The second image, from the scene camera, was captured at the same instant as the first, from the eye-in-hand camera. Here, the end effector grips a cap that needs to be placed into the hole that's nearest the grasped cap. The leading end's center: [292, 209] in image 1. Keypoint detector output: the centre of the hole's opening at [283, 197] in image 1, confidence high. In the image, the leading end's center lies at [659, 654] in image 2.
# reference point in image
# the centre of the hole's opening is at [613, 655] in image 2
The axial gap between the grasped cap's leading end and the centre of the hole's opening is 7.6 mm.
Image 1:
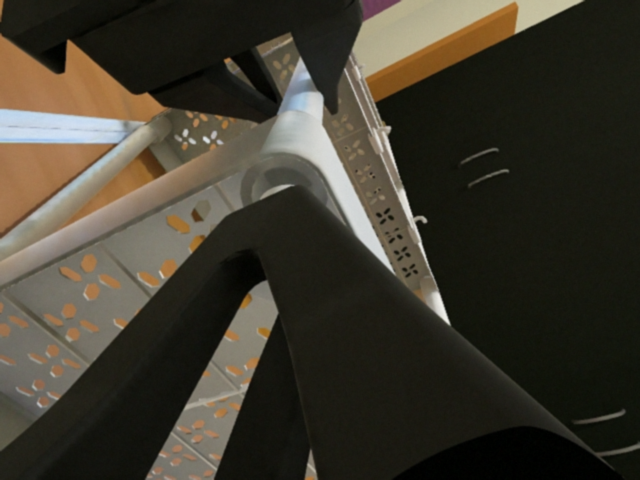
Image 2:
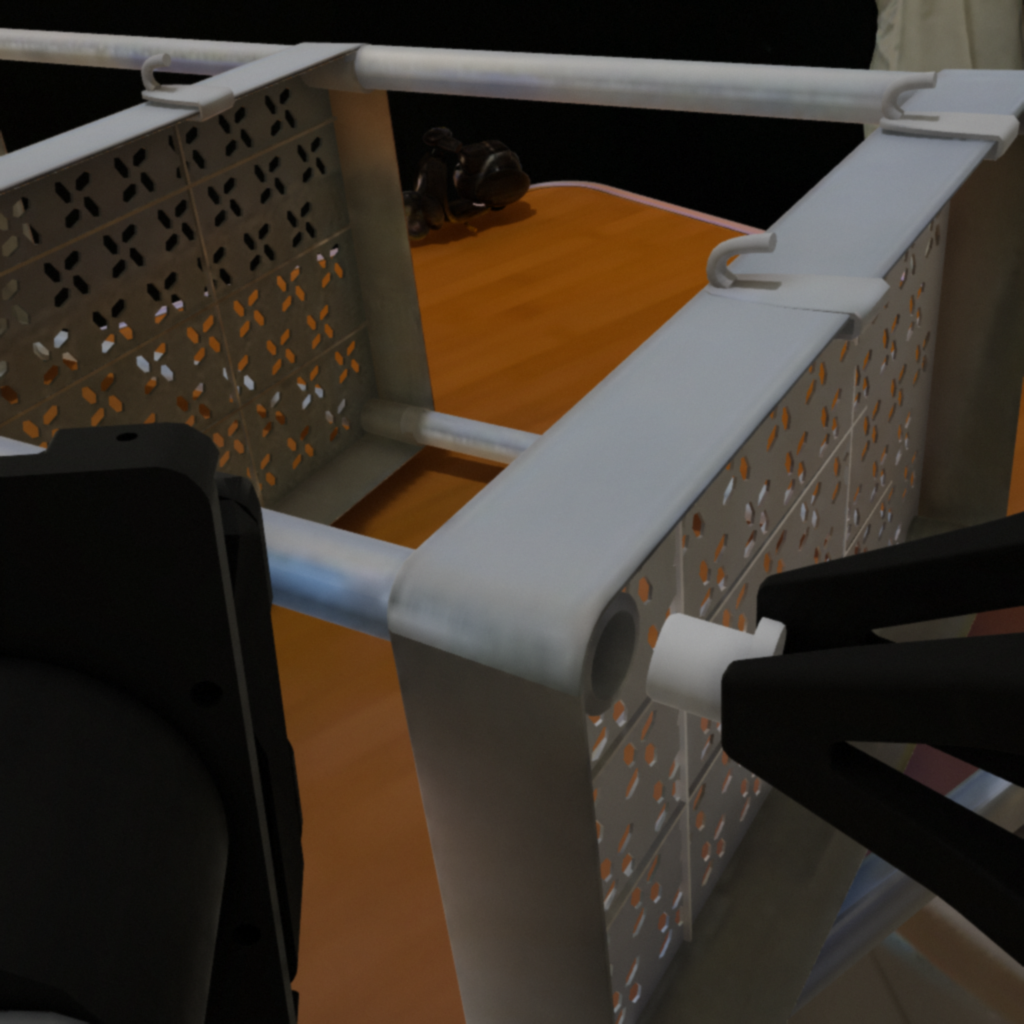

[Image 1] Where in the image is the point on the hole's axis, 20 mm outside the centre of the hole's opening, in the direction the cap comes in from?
[270, 252]

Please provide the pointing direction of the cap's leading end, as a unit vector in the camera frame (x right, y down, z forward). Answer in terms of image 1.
[0.10, -0.70, 0.70]

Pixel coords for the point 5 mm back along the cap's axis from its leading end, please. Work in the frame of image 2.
[693, 665]

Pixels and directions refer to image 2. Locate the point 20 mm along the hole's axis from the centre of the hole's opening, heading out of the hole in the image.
[741, 694]

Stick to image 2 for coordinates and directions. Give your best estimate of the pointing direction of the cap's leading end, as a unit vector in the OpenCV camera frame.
[-0.92, -0.27, 0.29]

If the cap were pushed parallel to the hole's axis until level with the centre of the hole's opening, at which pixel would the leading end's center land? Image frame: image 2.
[611, 640]

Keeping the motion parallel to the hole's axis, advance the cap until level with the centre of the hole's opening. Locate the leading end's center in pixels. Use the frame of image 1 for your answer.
[295, 191]

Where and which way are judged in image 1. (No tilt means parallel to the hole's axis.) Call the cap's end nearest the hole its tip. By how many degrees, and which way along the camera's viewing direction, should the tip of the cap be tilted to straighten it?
12° away from the camera

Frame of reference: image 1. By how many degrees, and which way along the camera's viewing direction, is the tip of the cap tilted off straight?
12° toward the camera

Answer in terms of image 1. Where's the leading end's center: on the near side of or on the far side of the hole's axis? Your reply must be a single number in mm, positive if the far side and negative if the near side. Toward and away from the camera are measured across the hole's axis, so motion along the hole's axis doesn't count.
-2.0

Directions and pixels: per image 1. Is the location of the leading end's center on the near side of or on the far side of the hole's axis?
near side

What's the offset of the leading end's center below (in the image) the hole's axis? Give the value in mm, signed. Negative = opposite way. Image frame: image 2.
-2.1

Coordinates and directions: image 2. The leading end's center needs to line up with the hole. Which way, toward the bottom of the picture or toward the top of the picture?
down
